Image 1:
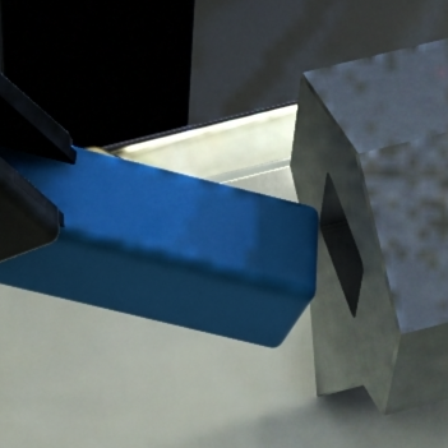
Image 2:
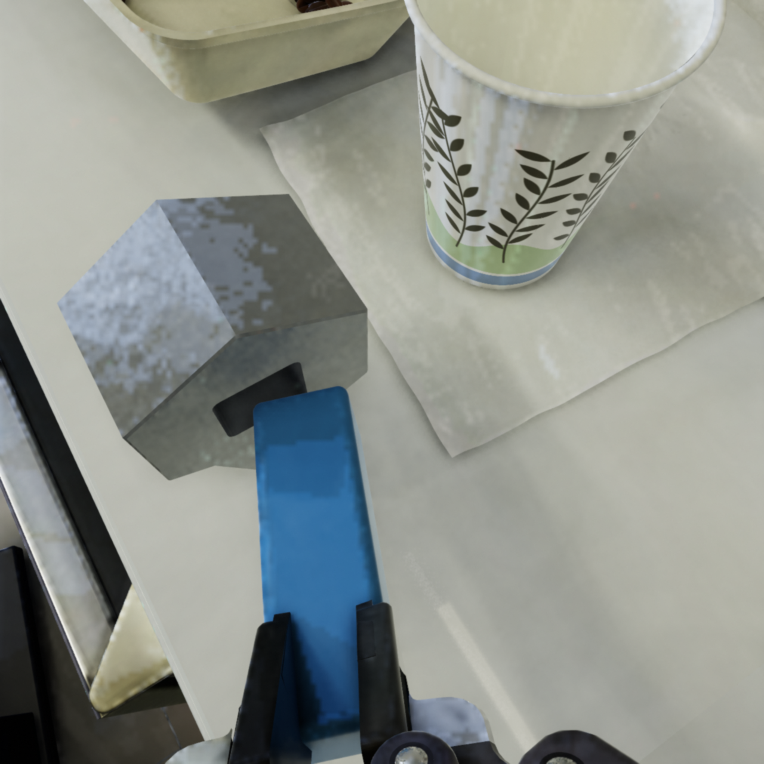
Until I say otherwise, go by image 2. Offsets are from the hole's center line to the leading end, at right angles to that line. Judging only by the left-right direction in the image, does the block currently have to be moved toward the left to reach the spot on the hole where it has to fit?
Yes
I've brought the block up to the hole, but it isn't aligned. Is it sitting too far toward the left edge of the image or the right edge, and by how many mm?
The right edge, 7.9 mm
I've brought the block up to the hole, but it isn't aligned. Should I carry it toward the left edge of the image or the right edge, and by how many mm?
The left edge, 7.9 mm
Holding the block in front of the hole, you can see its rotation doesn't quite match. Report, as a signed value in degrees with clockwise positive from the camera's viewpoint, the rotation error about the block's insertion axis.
-3 degrees
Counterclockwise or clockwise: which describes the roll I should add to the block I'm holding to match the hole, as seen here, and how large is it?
Clockwise, 3°.
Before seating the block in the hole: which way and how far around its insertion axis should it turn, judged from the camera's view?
clockwise 3°
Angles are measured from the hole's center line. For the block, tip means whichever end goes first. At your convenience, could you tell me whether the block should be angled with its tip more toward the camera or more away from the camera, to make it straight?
Toward
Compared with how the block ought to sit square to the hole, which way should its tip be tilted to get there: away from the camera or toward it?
Toward it
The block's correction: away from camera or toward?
Away from the camera.
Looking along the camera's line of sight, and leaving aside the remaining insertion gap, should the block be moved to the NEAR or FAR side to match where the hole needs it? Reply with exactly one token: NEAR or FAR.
FAR
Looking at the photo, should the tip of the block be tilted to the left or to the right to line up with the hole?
To the left.
